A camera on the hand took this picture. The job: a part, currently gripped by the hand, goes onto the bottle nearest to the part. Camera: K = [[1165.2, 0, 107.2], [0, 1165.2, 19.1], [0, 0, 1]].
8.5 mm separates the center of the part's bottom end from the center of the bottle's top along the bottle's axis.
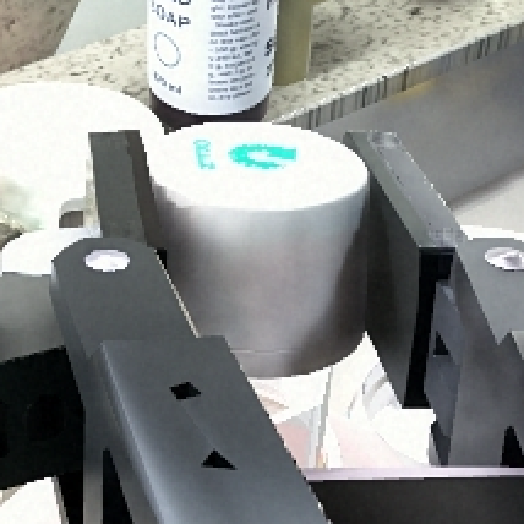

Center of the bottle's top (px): [241, 353]
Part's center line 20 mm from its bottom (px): [255, 181]
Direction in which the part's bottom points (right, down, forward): [-0.03, 0.96, 0.27]
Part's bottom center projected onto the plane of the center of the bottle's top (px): [243, 356]
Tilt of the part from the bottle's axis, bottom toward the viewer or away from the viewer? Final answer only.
Toward
